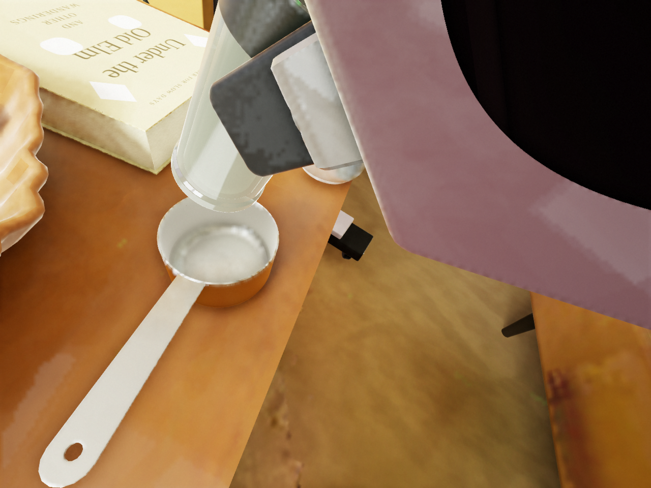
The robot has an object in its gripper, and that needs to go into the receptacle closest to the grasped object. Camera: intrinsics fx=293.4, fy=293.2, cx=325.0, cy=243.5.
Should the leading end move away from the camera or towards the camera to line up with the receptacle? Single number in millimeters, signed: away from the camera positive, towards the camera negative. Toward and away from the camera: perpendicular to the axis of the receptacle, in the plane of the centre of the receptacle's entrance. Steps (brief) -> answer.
Leading end at (220, 173), receptacle at (221, 232)
Gap along the axis ≈ 38.0 mm
Pushed straight in, it lands at (221, 232)
Its miss has a component of 0.2 px away from the camera
Scale that way ≈ 1.7 px/mm
Offset = 0.2 / 1.7 = 0.1 mm
=> -0.1
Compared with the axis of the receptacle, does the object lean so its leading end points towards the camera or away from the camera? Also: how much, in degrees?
12° away
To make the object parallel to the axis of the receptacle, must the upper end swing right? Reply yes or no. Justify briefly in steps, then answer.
Leading end at (220, 173)
50 mm back along its center line: (276, 62)
If it were straight, that would be at (216, 17)
The difference has a component of 59.3 px right
At about 4.34 px/mm, that's 59.3 / 4.34 = 13.7 mm
Its upper end leans asin(13.7 / 50) = 16° that way, so its leading end points left
=> No
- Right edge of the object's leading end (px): (261, 181)
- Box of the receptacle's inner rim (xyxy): [158, 192, 277, 282]
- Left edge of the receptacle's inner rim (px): (158, 233)
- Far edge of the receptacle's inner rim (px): (220, 192)
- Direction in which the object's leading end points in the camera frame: [-0.55, 0.36, 0.75]
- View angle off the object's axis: 38°
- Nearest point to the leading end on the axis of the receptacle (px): (220, 173)
